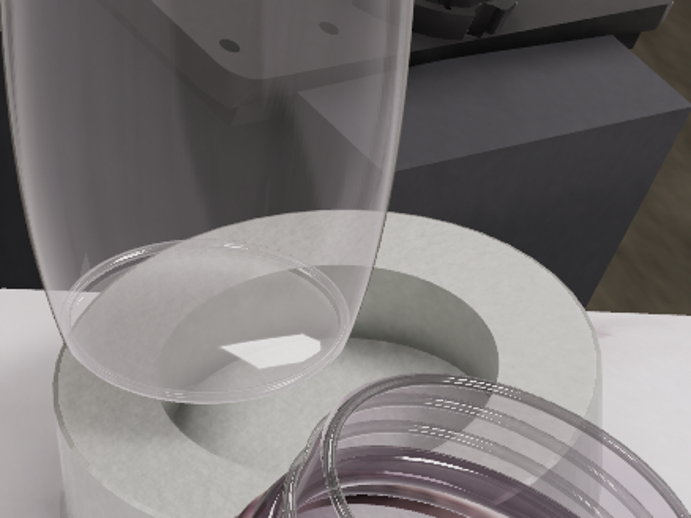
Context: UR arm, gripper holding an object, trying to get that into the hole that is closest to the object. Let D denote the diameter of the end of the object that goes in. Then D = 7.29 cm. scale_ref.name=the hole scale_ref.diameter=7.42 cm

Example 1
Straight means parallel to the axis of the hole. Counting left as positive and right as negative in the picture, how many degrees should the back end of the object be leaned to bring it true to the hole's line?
4.4°
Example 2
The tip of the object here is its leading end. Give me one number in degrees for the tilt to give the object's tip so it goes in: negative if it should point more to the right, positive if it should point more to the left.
-4.4°
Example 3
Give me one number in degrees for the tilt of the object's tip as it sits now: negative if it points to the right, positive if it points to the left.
+4.4°
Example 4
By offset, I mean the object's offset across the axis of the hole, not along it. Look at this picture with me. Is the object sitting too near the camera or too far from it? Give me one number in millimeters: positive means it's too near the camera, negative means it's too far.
-7.6 mm
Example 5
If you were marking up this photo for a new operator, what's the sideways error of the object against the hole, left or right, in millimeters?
Left, 25.5 mm
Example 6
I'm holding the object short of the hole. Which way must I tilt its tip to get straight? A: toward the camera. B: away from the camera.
B
